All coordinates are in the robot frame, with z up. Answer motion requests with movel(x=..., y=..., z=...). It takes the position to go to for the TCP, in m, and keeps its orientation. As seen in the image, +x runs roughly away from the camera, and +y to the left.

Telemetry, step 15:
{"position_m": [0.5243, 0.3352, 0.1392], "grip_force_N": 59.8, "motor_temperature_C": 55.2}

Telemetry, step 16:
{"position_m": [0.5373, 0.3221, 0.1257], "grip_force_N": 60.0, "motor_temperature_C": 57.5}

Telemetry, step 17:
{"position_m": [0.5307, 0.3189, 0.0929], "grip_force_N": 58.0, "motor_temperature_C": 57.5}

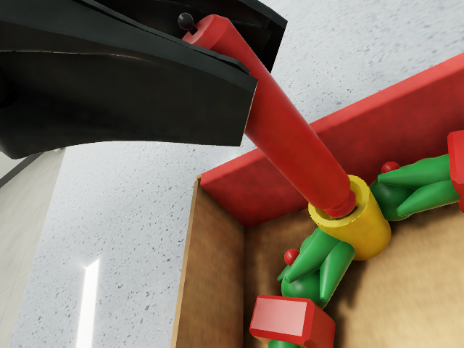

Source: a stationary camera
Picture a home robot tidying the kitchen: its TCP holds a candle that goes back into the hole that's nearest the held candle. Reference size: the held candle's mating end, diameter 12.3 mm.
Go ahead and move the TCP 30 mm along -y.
movel(x=0.5307, y=0.2889, z=0.0929)
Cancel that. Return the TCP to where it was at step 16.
movel(x=0.5373, y=0.3221, z=0.1257)
